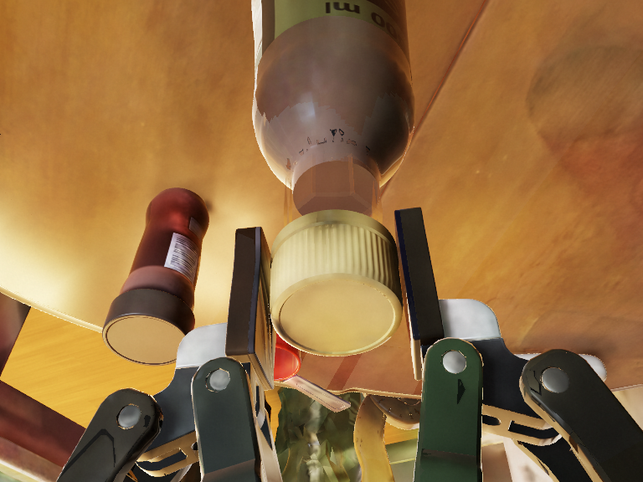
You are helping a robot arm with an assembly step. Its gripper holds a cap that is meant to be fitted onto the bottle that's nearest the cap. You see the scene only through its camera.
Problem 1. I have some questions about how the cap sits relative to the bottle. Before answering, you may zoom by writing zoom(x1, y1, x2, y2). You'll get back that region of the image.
zoom(210, 160, 390, 340)
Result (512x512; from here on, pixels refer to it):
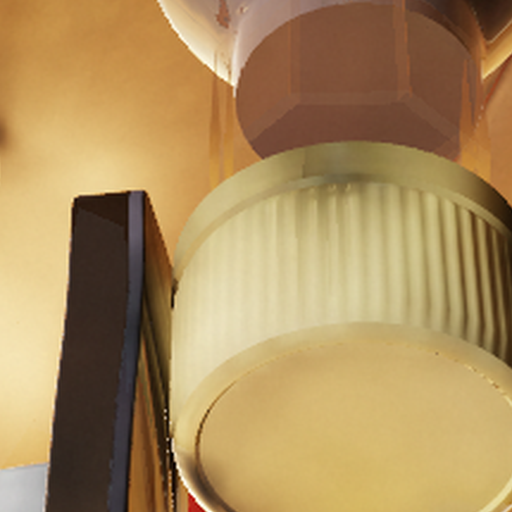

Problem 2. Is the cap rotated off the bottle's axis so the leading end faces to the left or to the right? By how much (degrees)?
0°
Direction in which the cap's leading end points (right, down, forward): [0.00, -0.70, 0.72]
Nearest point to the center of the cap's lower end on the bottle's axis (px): [352, 255]

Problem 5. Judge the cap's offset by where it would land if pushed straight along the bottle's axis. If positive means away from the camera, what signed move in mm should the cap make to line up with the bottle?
-2.8 mm

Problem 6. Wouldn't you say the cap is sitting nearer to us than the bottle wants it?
No
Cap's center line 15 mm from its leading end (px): [355, 403]
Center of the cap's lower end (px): [352, 277]

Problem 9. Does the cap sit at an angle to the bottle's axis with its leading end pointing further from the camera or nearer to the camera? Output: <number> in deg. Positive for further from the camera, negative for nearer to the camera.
-1
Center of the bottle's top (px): [351, 199]
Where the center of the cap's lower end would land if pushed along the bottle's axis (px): [351, 221]
